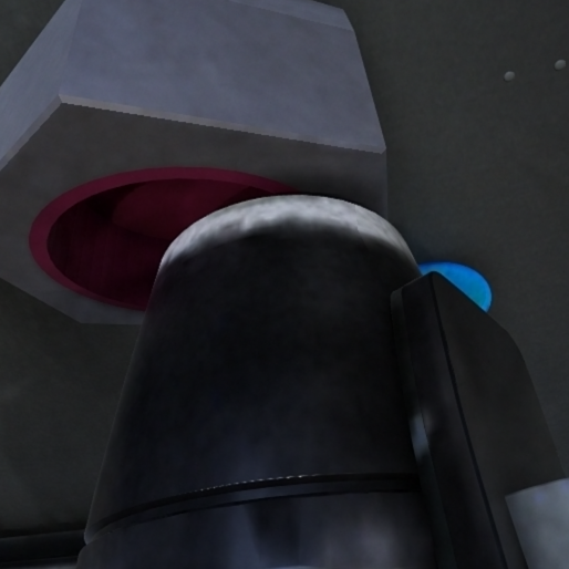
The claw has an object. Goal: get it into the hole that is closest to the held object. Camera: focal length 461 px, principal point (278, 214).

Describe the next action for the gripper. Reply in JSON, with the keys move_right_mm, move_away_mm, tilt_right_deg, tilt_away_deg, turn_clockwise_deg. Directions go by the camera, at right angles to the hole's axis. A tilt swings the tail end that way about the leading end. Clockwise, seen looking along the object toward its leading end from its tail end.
{"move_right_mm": -19.1, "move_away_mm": 4.3, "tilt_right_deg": 2, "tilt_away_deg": 10, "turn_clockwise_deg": 0}

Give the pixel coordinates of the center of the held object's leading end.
(285, 280)

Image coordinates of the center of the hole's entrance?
(193, 259)

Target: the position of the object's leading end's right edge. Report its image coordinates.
(407, 278)

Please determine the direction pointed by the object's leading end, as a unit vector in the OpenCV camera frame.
[-0.05, -0.73, 0.68]

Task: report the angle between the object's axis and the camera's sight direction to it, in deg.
55.2

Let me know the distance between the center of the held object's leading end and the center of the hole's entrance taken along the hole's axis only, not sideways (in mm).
8

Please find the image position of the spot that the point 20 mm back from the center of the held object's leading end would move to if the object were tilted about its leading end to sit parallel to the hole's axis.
(295, 382)

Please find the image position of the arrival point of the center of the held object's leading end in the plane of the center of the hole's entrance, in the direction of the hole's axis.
(282, 246)
